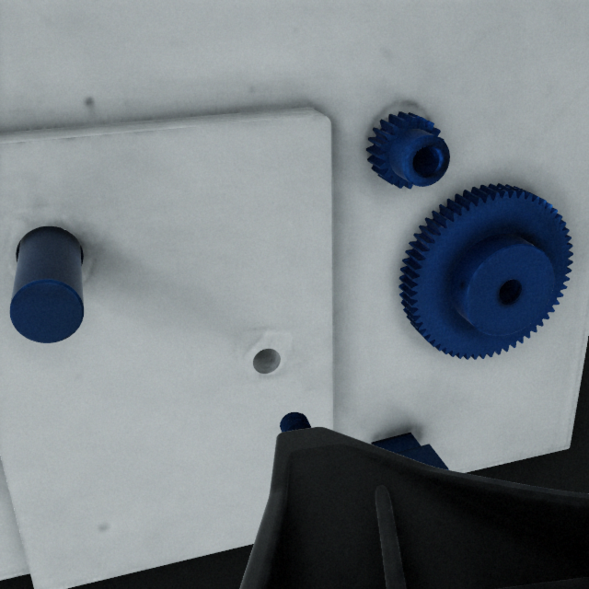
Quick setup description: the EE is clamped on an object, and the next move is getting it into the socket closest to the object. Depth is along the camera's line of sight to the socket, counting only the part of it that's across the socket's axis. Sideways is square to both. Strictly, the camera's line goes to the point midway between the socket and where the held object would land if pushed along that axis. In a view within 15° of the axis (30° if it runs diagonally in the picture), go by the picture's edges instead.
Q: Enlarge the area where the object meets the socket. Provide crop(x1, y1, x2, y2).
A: crop(200, 340, 330, 470)
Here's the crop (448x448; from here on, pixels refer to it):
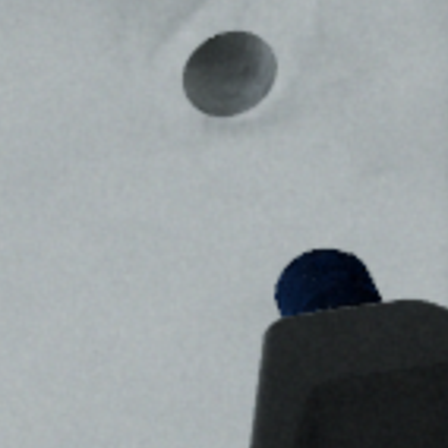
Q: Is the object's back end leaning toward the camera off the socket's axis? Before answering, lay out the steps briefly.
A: If it were straight, the object would be seen about 38° from end-on
It's seen about 30° from end-on
Its back end leans 38 - 30 = 8° toward the camera, so its leading end points away from the camera
So: Yes
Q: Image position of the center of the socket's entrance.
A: (230, 74)
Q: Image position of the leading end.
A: (323, 289)
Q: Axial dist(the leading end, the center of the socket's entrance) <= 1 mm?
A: No
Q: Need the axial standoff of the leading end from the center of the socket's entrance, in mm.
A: 31.2 mm
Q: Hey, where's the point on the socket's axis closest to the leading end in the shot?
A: (326, 258)
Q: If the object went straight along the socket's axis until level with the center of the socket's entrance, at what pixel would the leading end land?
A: (228, 103)
